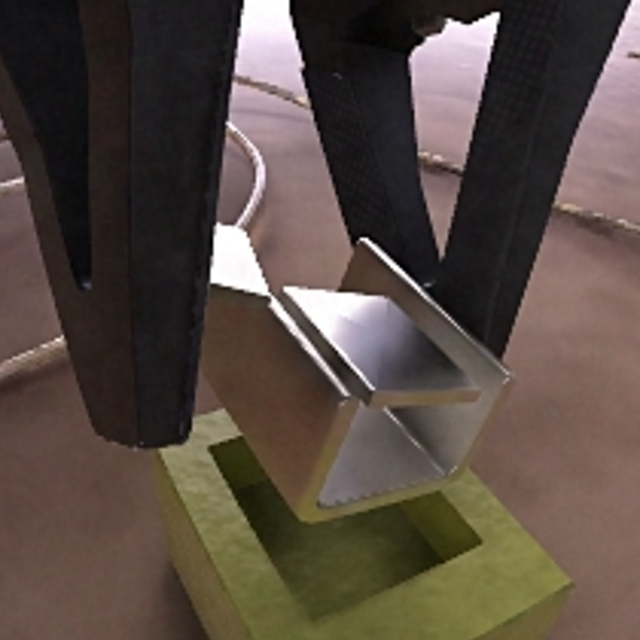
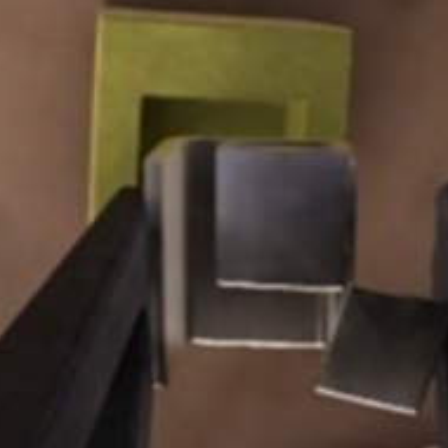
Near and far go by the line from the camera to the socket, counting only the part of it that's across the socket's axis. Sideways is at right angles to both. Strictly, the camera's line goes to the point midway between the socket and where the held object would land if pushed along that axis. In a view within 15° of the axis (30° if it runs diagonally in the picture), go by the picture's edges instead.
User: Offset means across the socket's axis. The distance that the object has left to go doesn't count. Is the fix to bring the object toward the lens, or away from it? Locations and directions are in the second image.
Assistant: Toward the lens, 4.4 mm.
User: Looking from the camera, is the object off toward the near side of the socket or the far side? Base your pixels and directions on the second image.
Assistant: Far side
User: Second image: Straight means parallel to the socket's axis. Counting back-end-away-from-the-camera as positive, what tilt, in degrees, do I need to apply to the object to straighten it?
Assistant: 10.4 degrees
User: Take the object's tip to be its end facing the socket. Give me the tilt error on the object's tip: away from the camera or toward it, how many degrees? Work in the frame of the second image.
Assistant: Away from the camera, 10.4°
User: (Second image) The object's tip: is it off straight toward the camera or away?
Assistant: Away, by 10.4°.
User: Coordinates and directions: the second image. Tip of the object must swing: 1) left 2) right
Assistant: 1
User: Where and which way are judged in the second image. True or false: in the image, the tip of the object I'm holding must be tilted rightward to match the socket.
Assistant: False
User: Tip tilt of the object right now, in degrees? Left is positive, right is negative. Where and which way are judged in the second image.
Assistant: -12.2°
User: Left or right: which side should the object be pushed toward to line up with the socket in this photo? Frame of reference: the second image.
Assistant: left
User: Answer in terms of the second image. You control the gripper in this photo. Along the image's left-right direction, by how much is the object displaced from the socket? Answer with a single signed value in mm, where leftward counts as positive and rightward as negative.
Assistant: -1.0 mm
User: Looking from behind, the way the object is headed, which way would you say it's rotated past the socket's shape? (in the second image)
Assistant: Counterclockwise.
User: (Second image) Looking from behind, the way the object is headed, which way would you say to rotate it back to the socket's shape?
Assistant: Clockwise.
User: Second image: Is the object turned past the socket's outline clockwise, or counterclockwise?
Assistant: counterclockwise
